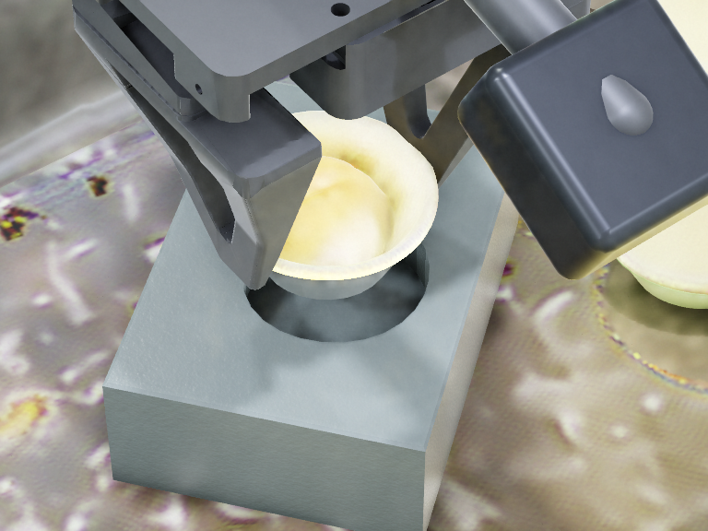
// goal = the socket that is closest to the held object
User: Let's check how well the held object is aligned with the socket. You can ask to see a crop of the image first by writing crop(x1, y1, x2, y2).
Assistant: crop(160, 70, 500, 410)
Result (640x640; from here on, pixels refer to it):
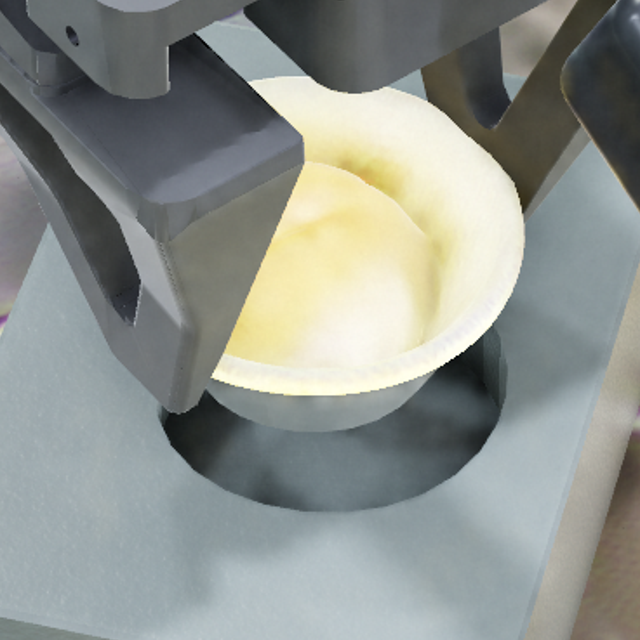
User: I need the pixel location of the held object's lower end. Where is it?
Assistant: (312,341)
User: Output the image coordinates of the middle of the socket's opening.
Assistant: (328,376)
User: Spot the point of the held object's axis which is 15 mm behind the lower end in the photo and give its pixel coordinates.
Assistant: (312,263)
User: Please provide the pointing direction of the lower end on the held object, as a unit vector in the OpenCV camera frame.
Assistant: [-0.02, 0.66, 0.75]
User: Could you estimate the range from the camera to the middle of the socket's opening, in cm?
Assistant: 61.7 cm
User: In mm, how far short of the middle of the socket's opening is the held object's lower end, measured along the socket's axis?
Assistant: 2 mm
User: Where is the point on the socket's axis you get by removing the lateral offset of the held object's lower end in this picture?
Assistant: (328,365)
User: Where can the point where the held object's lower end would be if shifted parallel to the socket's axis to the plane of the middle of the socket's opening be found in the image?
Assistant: (312,353)
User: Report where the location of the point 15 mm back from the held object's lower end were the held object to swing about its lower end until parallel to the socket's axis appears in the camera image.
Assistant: (311,262)
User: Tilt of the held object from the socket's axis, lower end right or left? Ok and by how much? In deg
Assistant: 1° left
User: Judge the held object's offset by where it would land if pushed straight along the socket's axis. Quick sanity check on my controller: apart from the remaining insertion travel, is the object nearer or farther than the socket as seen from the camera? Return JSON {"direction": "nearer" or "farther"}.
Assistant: {"direction": "farther"}
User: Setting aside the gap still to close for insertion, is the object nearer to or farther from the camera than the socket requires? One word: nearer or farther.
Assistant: farther
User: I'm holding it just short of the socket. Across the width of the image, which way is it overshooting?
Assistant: To the left.
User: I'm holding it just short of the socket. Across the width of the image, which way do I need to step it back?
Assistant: To the right.
